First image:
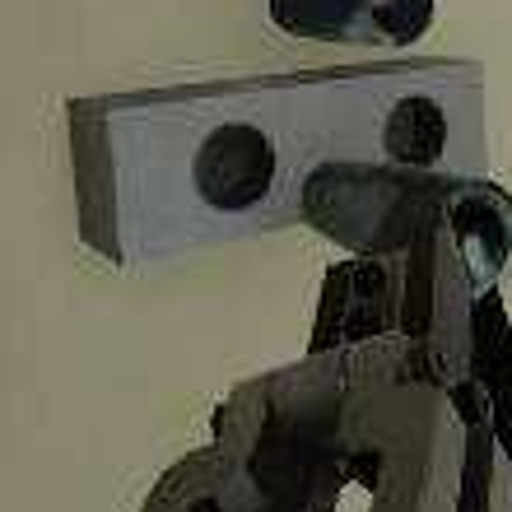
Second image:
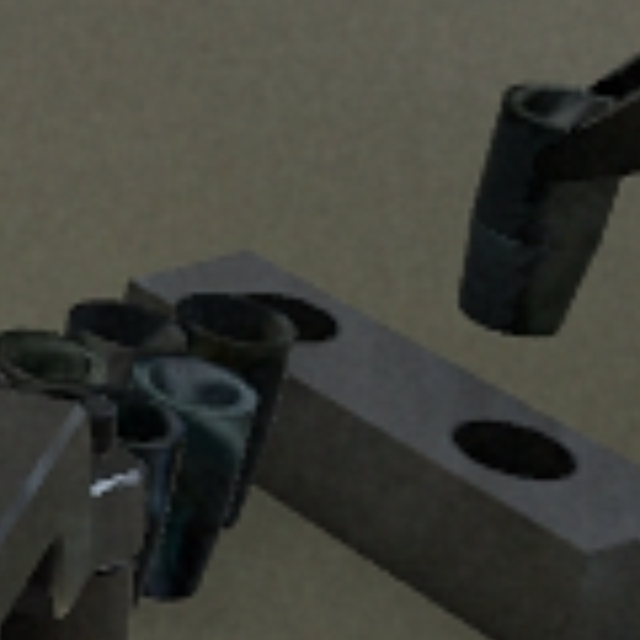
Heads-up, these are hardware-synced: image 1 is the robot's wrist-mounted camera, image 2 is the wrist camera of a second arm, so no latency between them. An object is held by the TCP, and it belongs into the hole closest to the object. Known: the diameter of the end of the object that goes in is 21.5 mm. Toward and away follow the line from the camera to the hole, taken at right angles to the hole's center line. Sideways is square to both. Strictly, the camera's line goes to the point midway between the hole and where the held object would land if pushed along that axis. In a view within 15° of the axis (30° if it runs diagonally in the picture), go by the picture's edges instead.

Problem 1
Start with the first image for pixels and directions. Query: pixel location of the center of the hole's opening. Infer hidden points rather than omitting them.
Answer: (236, 167)

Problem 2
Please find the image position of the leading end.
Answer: (334, 197)

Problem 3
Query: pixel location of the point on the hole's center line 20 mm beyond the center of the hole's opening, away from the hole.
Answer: (273, 178)

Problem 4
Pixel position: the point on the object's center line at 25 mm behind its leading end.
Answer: (394, 216)

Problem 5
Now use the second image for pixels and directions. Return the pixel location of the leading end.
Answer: (508, 314)

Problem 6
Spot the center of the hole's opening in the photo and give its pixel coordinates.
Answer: (513, 449)

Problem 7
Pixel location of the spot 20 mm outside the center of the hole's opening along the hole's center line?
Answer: (535, 373)

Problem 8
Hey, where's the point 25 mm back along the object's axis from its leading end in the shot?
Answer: (537, 217)

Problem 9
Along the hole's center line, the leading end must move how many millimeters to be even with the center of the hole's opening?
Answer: 26.4 mm

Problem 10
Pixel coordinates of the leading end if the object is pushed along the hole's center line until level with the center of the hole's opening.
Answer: (480, 413)

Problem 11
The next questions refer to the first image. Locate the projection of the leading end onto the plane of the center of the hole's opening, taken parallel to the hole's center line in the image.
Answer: (280, 181)

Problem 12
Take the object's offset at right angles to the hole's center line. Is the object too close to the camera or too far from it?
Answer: Too far

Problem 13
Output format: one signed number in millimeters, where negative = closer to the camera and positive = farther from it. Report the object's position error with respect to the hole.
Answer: 13.8

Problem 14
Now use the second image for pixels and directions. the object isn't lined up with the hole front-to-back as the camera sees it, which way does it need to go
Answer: forward, toward the camera

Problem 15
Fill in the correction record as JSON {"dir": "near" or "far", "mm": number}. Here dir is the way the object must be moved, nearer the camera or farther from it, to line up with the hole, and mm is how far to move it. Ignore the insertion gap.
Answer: {"dir": "near", "mm": 11.7}
